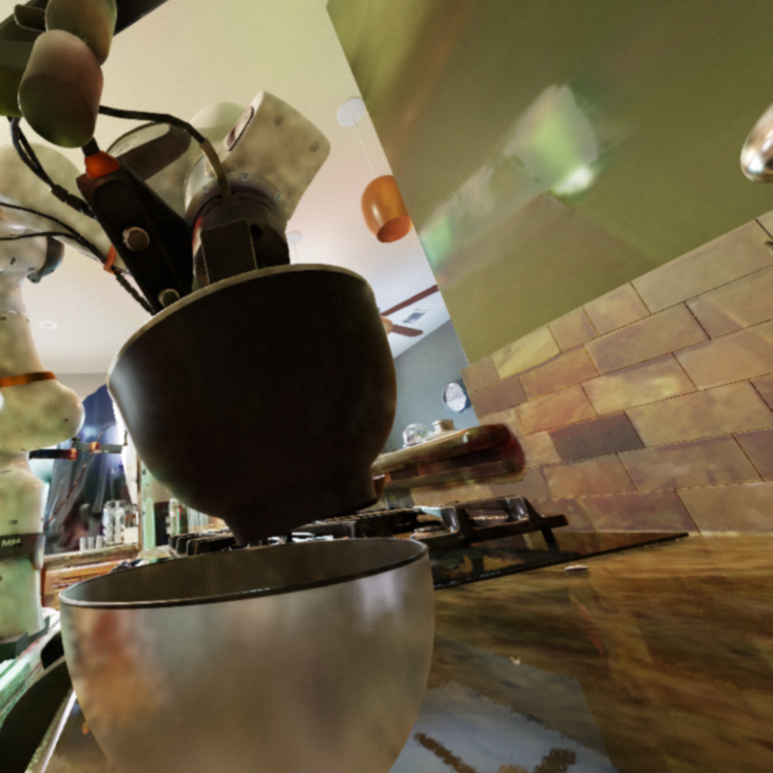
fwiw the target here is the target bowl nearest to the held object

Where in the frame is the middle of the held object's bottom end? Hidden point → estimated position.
(307, 521)
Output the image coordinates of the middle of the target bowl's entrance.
(244, 561)
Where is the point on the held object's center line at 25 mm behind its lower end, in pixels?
(281, 454)
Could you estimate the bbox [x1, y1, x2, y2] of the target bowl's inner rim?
[64, 539, 424, 603]
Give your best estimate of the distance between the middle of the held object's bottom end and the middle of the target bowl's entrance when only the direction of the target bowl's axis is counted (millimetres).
11
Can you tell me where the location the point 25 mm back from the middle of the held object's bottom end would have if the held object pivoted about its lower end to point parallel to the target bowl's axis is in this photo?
(294, 451)
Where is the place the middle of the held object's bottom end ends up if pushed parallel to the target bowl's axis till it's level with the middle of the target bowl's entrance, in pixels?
(313, 555)
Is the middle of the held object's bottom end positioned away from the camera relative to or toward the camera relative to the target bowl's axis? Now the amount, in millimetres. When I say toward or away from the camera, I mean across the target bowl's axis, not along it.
Unclear from this view: somewhere between 10 mm toward and 2 mm away. I'd look again from closer, or from another side.
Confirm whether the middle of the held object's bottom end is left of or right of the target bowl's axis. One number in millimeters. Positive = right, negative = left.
24
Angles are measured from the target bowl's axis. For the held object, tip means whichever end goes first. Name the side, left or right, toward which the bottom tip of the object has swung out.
right
